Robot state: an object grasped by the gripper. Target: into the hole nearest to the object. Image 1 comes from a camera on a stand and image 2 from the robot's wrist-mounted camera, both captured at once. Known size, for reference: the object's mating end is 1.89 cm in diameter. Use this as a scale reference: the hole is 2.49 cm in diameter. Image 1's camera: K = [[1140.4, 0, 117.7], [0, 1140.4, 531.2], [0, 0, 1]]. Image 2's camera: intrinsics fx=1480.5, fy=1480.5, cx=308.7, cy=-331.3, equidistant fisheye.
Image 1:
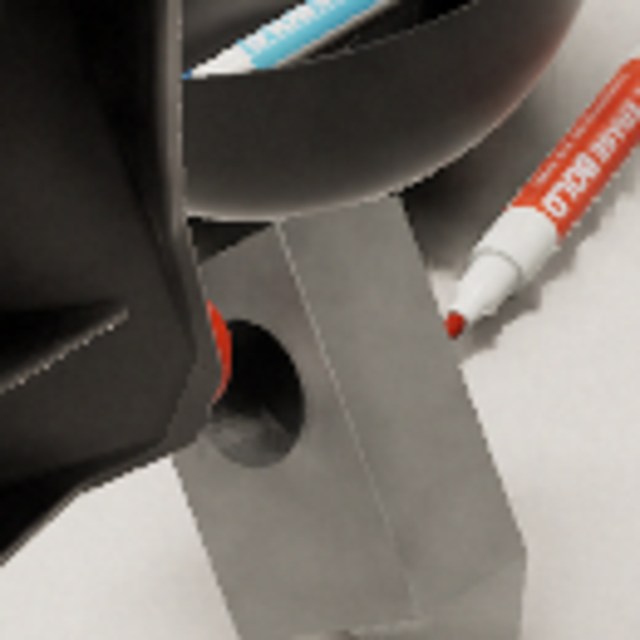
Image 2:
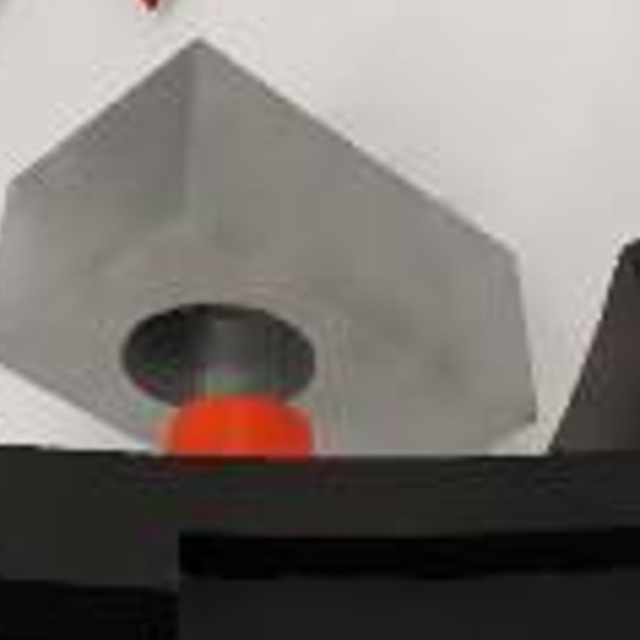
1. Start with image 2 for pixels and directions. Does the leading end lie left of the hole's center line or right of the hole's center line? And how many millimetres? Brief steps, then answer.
Leading end at (240, 435), hole at (218, 362)
Gap along the axis ≈ 21.9 mm
Pushed straight in, it lands at (246, 286)
Its miss has a component of 24.3 px right
Scale that way ≈ 8.1 px/mm
Offset = 24.3 / 8.1 = 3.0 mm
Answer: right, 3.0 mm
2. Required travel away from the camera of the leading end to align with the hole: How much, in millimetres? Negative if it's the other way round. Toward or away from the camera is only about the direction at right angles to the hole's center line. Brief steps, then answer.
Image 2: leading end at (240, 435), hole at (218, 362)
Image 1: leading end at (188, 347), hole at (243, 395)
Let g be the gap along the axis, d the offset away from image 2's camera, and s the offset to the right in image 2
s ≈ 3.0 mm
In image 2 it looks 8.2 mm out along the axis: 0.81 g + 0.59 d - 0.01 s = 8.2
In image 1 it looks -9.0 mm across the axis (down is positive): 0.69 d + 0.73 s = -9.0
Solving: g = 22.0 mm, d = -16.2 mm
Answer: 16.2
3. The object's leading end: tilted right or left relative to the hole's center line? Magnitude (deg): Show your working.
Leading end at (240, 435)
10 mm back along its center line: (238, 511)
If it were straight, that would be at (238, 511)
The difference has a component of 0.1 px left
At about 9.51 px/mm, that's 0.1 / 9.51 = 0.0 mm
Its rear end leans asin(0.0 / 10) = 0° that way
Answer: 0°
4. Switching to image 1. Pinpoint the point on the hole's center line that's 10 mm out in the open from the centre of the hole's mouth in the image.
(201, 409)
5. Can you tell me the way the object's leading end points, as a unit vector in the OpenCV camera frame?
[0.73, -0.31, 0.61]
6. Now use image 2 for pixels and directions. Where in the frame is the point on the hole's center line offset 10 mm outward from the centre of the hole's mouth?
(215, 425)
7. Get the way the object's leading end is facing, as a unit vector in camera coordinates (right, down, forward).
[0.00, -0.46, 0.89]
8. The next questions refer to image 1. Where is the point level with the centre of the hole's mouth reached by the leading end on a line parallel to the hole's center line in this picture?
(287, 318)
